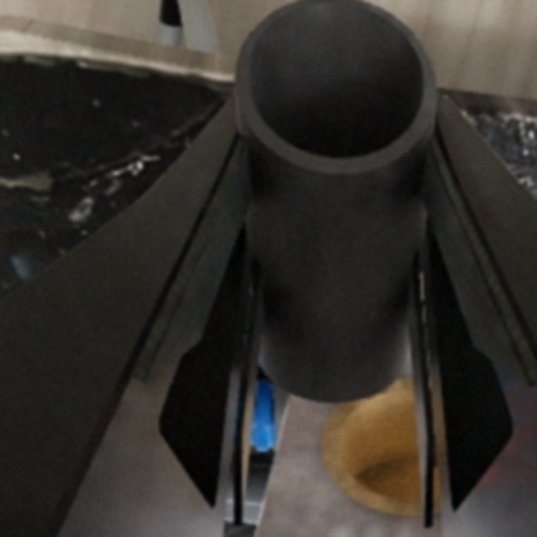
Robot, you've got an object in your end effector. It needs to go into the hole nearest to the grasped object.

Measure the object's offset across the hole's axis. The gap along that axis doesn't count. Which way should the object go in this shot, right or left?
It should go right.
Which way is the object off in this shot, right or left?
It's off to the left.
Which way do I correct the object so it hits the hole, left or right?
right
